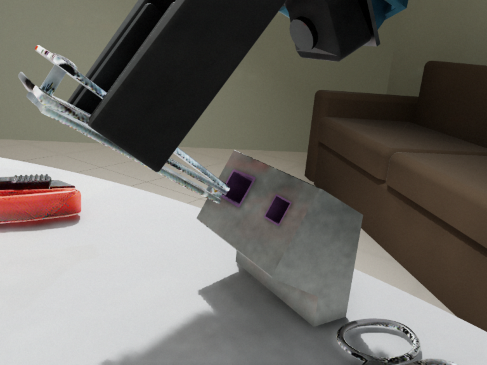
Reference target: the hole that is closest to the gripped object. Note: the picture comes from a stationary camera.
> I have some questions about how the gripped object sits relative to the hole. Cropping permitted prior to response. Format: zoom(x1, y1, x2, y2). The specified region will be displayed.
zoom(130, 120, 290, 280)
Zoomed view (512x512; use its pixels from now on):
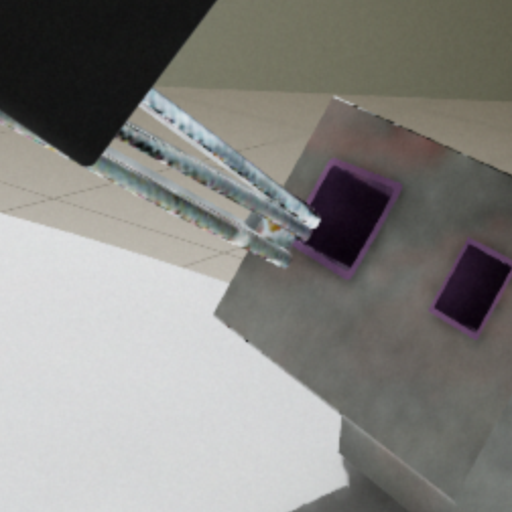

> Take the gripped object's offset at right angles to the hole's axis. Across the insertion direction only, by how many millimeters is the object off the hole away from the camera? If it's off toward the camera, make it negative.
+1.8 mm

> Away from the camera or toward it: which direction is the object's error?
Away from the camera.

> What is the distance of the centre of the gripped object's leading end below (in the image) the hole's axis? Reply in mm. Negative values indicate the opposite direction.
4.6

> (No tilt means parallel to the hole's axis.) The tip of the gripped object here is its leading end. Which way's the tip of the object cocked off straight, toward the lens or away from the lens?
Away

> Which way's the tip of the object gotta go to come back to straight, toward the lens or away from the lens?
Toward

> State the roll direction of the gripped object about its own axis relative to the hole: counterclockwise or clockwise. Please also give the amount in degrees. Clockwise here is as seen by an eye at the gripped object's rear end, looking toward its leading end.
clockwise, 4.3°

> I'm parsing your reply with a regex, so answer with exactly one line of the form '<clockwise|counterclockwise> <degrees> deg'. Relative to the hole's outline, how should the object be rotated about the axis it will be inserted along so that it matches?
counterclockwise 4.3 deg

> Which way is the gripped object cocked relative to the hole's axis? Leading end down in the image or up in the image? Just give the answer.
down

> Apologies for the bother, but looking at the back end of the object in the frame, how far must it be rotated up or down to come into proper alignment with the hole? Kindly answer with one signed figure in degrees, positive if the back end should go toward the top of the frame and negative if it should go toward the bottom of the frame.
-3.8°

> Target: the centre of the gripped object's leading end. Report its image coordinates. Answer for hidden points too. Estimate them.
[299, 237]

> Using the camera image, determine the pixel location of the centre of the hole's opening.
[342, 214]

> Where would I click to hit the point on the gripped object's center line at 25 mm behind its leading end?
[139, 137]

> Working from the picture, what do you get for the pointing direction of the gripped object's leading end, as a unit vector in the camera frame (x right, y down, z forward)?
[0.63, 0.43, 0.65]

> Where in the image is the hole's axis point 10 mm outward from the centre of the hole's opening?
[277, 179]

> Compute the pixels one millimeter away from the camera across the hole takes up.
5.1

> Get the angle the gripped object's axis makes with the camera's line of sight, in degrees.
51.1°

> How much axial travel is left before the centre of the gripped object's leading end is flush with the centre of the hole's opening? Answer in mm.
2.5 mm

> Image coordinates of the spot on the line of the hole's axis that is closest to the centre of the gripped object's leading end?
[326, 205]

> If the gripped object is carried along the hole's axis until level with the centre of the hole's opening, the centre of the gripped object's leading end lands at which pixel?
[315, 245]
